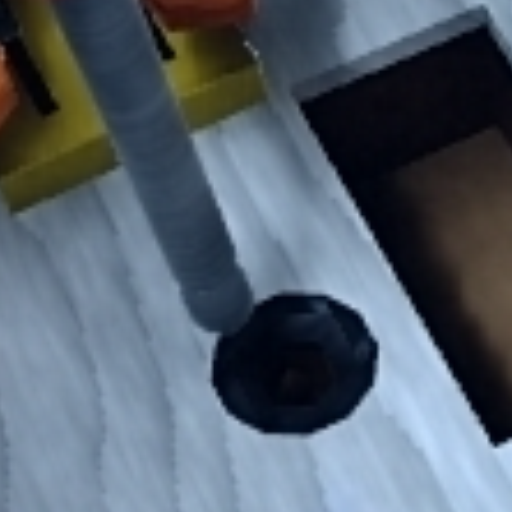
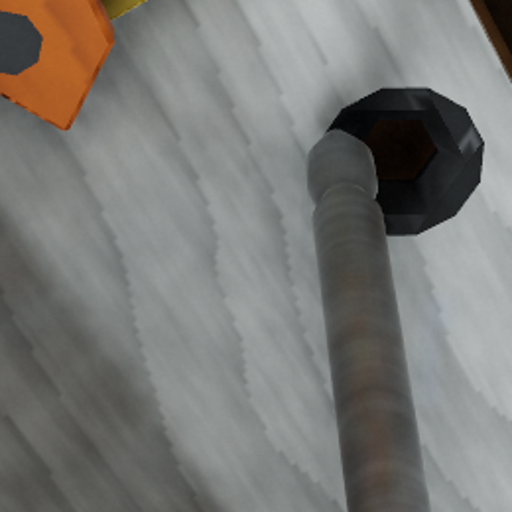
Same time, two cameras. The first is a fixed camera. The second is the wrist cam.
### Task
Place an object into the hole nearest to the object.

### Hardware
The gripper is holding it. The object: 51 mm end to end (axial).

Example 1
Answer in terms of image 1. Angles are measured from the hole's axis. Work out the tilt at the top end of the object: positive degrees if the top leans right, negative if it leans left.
-3°
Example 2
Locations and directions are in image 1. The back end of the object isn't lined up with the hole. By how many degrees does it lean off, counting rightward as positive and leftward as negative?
-3°
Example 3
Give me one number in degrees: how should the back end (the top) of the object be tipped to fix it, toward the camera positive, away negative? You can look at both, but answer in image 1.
-4°
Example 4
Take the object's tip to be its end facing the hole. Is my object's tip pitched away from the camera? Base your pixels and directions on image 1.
Yes.
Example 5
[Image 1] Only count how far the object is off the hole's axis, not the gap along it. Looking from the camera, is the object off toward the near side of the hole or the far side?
Far side
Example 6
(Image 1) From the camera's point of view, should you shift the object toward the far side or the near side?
The near side
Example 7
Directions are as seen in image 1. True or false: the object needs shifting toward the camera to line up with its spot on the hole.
True
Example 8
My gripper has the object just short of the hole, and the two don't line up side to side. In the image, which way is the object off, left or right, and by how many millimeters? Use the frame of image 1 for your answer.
Left, 3.1 mm
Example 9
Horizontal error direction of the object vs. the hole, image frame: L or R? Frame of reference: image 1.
L
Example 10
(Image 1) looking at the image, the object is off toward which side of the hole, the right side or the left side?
the left side
